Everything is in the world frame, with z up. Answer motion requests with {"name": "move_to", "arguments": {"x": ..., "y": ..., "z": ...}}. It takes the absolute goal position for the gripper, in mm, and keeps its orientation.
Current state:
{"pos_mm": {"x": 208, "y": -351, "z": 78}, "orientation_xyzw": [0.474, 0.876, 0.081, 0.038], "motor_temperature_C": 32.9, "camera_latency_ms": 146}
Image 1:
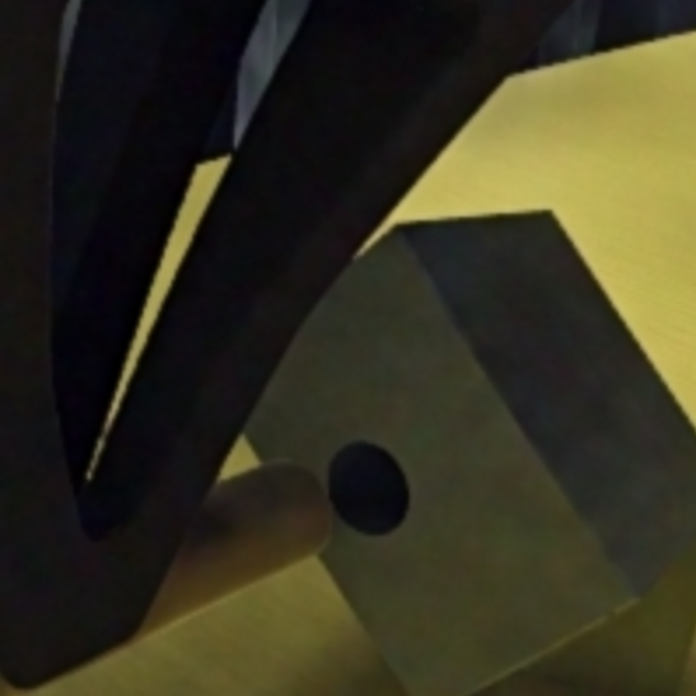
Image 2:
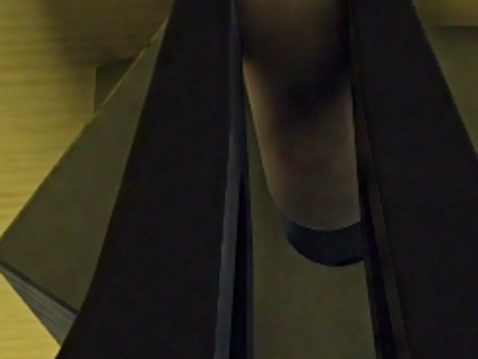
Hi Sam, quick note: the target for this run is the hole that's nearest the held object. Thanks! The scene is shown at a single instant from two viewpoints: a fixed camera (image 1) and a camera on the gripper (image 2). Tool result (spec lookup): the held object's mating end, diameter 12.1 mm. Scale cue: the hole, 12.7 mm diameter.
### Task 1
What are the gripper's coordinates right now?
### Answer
{"x": 208, "y": -351, "z": 78}
